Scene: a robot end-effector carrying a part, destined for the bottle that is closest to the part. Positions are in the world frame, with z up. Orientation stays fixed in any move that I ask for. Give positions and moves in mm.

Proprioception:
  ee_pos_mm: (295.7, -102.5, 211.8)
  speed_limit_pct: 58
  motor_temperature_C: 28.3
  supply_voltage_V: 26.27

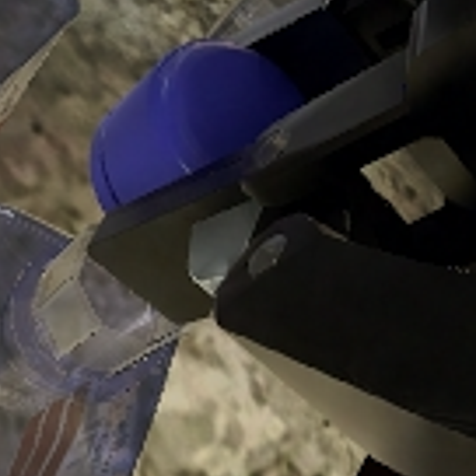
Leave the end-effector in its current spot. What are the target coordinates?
(295.7, -102.5, 211.8)
